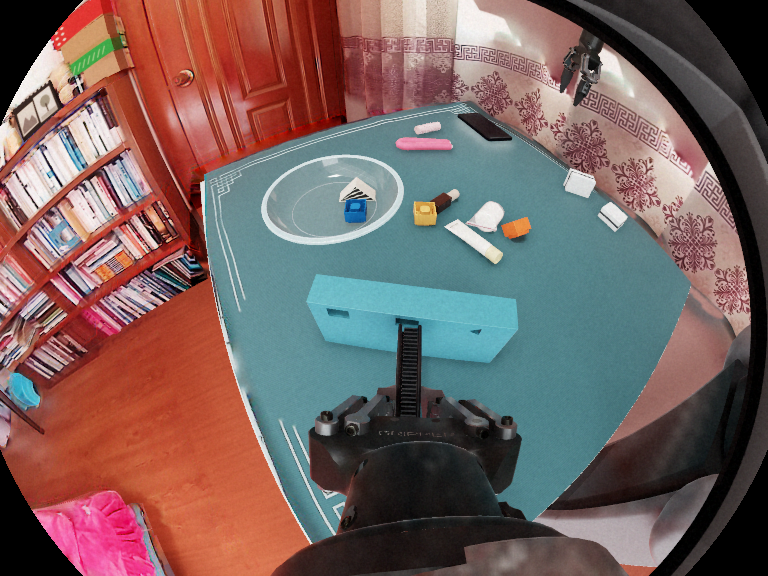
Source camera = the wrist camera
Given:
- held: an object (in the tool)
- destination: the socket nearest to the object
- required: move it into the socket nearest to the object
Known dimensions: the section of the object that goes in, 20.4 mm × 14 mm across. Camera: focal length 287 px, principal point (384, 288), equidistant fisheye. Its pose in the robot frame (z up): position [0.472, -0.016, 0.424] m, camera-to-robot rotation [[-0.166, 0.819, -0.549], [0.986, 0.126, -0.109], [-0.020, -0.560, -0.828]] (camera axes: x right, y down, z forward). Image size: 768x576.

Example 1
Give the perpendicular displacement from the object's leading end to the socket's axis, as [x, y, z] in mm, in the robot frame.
[0.0, -3.0, -0.3]

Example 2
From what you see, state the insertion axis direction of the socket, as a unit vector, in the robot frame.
[-1.00, 0.00, 0.00]

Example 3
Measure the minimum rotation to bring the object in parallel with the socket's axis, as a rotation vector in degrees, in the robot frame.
[0, 0, -6]

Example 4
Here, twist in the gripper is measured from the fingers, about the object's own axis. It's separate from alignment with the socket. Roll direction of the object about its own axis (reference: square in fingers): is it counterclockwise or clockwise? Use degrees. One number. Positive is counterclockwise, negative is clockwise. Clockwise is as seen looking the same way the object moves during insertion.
-1

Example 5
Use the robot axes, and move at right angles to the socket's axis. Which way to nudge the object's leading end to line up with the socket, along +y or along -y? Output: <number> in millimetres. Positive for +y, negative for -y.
-3.0

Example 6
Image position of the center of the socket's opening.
(406, 323)

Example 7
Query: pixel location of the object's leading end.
(409, 327)

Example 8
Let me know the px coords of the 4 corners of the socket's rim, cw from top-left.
(395, 317), (419, 320), (417, 328), (395, 325)

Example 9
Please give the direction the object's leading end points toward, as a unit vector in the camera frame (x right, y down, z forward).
[0.07, -0.83, 0.56]

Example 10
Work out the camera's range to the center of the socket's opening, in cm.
25.9 cm

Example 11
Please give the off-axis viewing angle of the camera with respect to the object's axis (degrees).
63

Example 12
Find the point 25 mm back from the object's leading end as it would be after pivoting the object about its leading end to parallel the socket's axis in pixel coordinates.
(406, 353)

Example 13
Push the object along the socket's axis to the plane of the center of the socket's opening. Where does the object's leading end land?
(410, 323)
